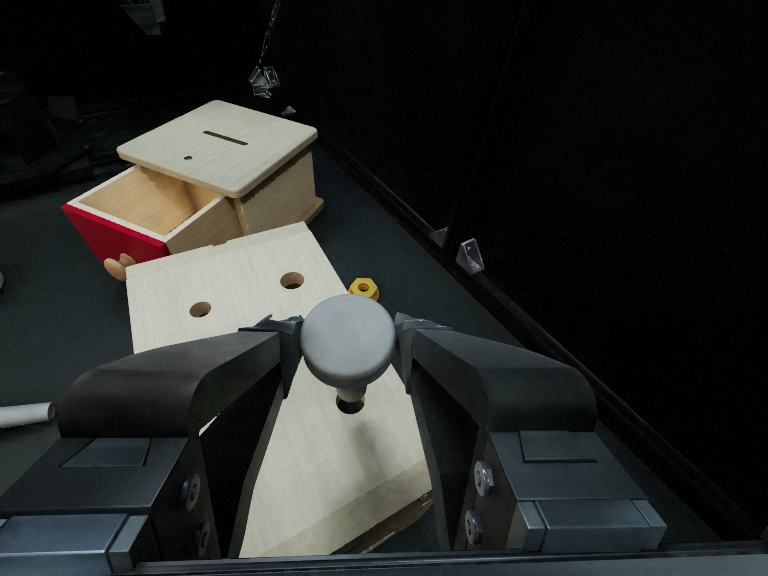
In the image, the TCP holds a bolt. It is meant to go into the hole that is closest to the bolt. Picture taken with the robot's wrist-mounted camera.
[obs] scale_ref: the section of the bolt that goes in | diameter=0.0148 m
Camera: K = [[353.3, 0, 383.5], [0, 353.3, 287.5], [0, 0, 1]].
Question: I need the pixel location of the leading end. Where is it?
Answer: (351, 387)
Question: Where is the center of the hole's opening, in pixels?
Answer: (350, 399)
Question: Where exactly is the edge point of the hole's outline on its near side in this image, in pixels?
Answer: (350, 414)
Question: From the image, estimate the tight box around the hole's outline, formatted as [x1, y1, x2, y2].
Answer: [335, 386, 365, 414]
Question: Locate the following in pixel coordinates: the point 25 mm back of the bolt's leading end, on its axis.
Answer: (350, 366)
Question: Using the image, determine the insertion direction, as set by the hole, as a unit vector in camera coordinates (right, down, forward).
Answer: [-0.08, 0.66, 0.75]
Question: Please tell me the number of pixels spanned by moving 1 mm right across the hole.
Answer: 1.9
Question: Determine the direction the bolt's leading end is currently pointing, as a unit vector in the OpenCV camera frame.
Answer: [-0.05, 0.58, 0.81]
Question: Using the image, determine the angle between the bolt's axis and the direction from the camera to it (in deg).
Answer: 20
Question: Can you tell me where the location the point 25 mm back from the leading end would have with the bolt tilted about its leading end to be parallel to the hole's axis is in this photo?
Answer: (351, 361)
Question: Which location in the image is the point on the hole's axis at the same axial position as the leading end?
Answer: (350, 379)
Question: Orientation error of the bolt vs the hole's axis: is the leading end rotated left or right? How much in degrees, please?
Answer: 1° right
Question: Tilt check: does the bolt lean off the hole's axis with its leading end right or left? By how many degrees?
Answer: 1° right
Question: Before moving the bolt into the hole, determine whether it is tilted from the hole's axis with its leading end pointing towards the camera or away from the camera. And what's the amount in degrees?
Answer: 5° away
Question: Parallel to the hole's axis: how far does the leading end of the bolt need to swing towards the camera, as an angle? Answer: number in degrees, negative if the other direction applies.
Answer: 5
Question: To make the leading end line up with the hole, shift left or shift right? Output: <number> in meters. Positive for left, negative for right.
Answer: 0.000
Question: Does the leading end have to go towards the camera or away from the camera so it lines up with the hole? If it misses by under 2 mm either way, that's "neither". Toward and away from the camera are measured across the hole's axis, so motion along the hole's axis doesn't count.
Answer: Away
